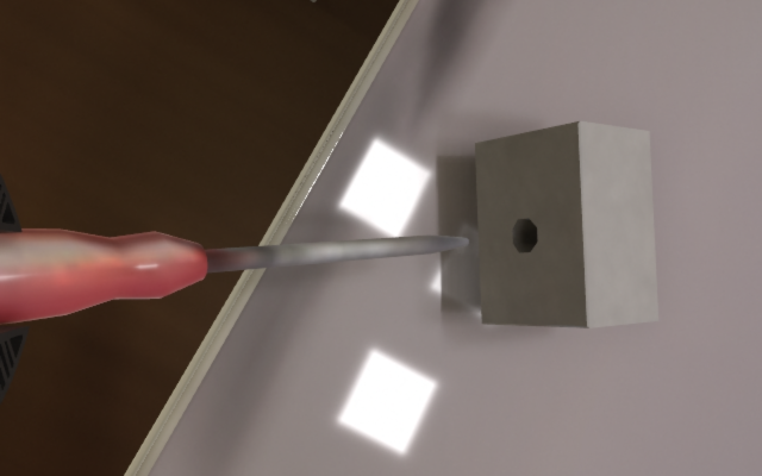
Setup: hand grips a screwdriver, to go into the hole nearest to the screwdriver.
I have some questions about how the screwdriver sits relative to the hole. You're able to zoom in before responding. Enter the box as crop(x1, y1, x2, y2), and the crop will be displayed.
crop(390, 130, 580, 320)
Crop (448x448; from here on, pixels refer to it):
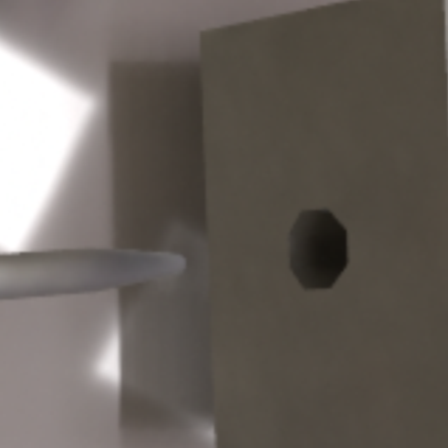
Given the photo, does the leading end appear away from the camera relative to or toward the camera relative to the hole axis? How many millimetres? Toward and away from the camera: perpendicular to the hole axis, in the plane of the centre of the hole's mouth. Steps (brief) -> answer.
Leading end at (180, 263), hole at (316, 249)
Gap along the axis ≈ 25.0 mm
Pushed straight in, it lands at (303, 263)
Its miss has a component of 12.8 px away from the camera
Scale that way ≈ 5.14 px/mm
Offset = 12.8 / 5.14 = 2.5 mm
So: 2.5 mm away
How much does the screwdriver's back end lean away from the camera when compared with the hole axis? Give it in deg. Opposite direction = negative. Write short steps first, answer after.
Leading end at (180, 263)
20 mm back along its center line: (73, 271)
If it were straight, that would be at (71, 263)
The difference has a component of 1.6 px toward the camera
At about 4.95 px/mm, that's 1.6 / 4.95 = 0.3 mm
Its back end leans asin(0.3 / 20) = 1° that way, so its leading end points away from the camera
So: -1
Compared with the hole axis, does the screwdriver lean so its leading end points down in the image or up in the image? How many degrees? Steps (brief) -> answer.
Leading end at (180, 263)
20 mm back along its center line: (73, 271)
If it were straight, that would be at (71, 263)
The difference has a component of 8.3 px down in the image
At about 7.49 px/mm, that's 8.3 / 7.49 = 1.1 mm
Its back end leans asin(1.1 / 20) = 3° that way, so its leading end points up in the image
So: 3 degrees up
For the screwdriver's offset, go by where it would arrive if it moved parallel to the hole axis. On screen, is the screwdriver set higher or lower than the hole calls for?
lower
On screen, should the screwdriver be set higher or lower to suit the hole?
higher
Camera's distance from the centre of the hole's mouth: 28.5 cm
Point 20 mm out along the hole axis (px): (219, 248)
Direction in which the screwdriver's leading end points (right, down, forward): [0.77, -0.05, 0.63]
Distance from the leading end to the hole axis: 3.2 mm
